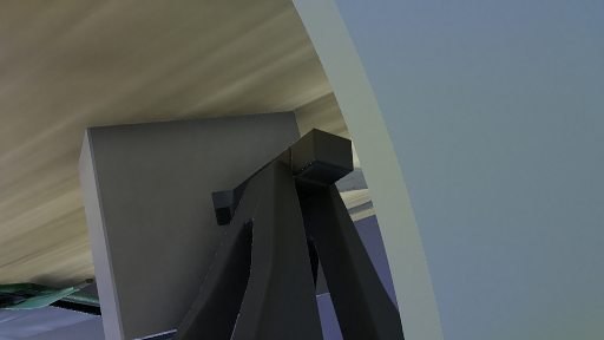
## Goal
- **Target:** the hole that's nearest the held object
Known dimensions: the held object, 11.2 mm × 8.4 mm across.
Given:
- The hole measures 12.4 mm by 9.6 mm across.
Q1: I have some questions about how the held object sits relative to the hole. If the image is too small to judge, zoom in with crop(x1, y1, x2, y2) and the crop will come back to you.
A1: crop(200, 130, 360, 290)
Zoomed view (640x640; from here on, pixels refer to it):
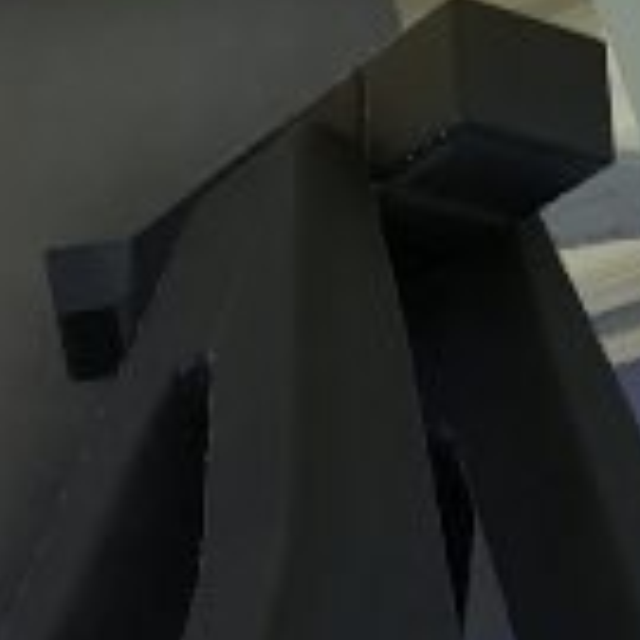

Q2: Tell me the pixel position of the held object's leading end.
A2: (199, 308)

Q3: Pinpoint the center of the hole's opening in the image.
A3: (140, 303)

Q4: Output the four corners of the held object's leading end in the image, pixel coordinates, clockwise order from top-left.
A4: (127, 236), (268, 269), (269, 379), (125, 349)

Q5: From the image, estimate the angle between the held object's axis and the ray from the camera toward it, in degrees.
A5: 37°

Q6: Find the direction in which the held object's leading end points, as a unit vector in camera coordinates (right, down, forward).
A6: [-0.56, 0.39, 0.73]

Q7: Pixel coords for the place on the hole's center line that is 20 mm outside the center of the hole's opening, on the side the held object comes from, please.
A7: (236, 225)

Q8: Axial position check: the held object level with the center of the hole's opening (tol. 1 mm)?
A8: No

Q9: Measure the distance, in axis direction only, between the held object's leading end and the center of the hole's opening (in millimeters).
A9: 4.3 mm

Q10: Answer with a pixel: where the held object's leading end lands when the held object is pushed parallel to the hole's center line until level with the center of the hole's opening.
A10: (179, 323)

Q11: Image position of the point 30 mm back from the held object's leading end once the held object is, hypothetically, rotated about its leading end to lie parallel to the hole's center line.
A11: (365, 182)

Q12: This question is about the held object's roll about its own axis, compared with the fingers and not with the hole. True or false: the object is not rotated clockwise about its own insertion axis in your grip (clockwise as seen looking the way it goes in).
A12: True

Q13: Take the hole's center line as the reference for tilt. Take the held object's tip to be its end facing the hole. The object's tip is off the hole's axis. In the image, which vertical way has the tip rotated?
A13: Down

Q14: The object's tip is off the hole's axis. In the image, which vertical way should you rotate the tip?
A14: Up

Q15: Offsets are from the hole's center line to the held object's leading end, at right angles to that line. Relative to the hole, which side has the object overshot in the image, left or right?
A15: Right

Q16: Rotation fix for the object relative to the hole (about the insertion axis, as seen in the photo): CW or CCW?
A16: CCW

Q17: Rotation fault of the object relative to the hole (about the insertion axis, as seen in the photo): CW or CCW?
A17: CW

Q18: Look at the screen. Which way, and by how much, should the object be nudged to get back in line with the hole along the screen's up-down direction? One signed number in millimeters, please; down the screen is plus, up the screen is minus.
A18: -1.1 mm

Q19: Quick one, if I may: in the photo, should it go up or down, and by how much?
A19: Up, 1.1 mm

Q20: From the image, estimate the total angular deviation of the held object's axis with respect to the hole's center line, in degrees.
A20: 13°
